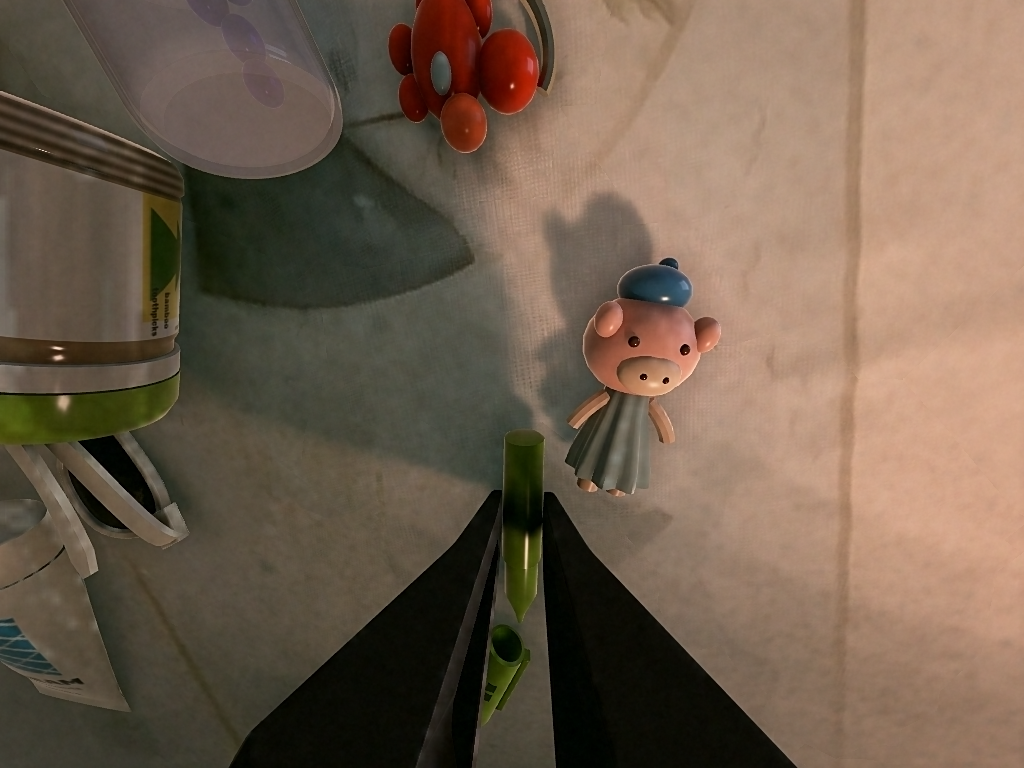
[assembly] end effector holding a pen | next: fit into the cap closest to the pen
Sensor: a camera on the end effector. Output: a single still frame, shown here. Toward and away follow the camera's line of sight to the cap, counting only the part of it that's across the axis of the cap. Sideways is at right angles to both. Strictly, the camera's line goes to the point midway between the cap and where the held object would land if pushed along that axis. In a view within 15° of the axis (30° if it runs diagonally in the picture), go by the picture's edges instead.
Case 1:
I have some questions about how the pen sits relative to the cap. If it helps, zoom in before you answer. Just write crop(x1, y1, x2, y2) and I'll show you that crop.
crop(440, 540, 590, 690)
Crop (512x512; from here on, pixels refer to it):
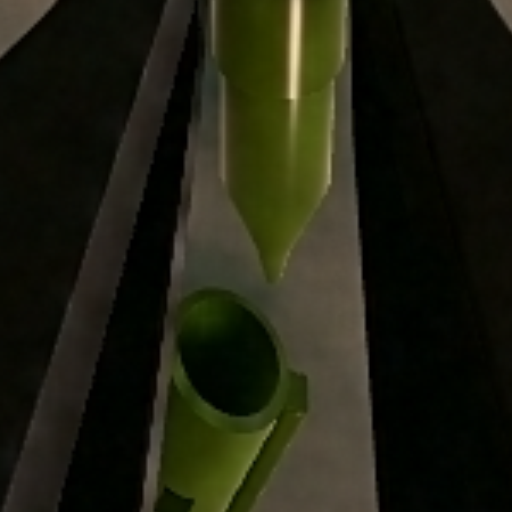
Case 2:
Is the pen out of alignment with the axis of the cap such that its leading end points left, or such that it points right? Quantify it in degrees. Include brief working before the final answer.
Leading end at (273,277)
30 mm back along its center line: (278,54)
If it were straight, that would be at (382,74)
The difference has a component of 101.1 px left
At about 10.08 px/mm, that's 101.1 / 10.08 = 10.0 mm
Its back end leans asin(10.0 / 30) = 19° that way, so its leading end points right
So: 19° right
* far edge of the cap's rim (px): (251,312)
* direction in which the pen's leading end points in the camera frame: [-0.01, 0.97, 0.24]
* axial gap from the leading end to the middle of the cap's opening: 12.5 mm
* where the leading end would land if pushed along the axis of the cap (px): (230,355)
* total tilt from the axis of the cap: 22°
